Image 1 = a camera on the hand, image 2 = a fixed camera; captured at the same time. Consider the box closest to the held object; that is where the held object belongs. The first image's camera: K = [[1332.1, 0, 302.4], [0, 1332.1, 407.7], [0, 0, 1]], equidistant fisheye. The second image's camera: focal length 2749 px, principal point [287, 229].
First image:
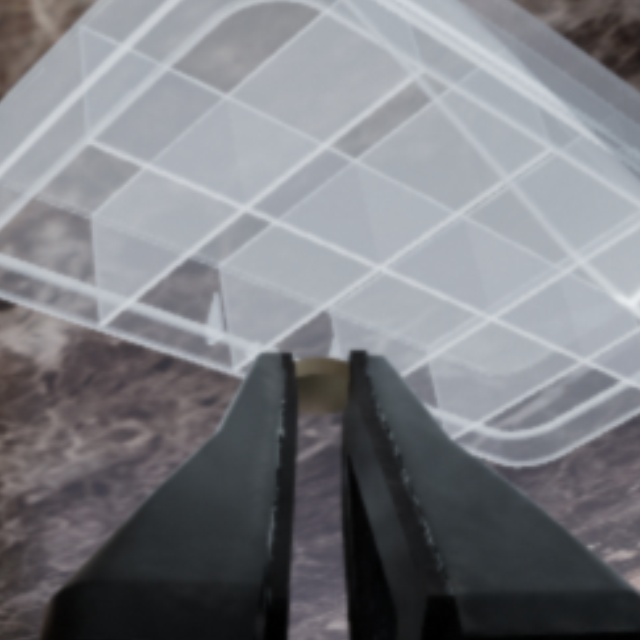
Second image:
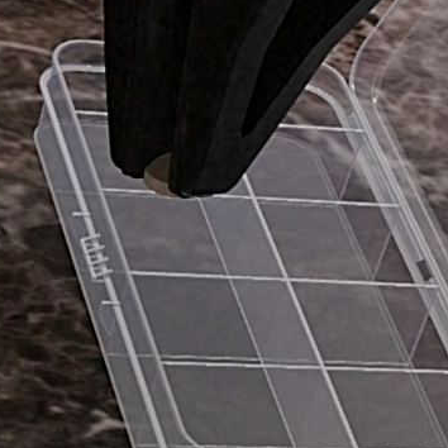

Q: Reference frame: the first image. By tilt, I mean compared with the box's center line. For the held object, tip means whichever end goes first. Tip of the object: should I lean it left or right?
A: Left.
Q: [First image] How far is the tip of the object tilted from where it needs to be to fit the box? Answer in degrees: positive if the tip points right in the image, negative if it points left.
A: +9°
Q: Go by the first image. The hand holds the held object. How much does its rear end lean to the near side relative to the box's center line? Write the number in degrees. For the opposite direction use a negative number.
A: 1
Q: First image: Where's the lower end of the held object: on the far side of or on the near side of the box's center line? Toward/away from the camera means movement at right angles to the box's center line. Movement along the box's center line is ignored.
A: near side
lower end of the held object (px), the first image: [319, 369]
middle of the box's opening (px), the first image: [363, 345]
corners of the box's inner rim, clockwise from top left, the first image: [237, 371], [380, 270], [488, 319], [348, 408]
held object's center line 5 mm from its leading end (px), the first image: [319, 399]
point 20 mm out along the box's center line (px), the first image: [388, 463]
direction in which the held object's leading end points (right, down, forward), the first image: [-0.01, -0.88, 0.48]
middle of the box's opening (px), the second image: [192, 234]
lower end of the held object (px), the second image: [174, 188]
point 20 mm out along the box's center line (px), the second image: [218, 147]
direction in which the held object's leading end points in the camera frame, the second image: [-0.13, 0.85, 0.51]
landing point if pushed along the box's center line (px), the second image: [168, 208]
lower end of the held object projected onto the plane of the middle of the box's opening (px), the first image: [313, 341]
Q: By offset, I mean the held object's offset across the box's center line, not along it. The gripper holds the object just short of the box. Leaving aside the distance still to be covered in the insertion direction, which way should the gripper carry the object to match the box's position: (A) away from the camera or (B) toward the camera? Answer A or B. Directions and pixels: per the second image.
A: B
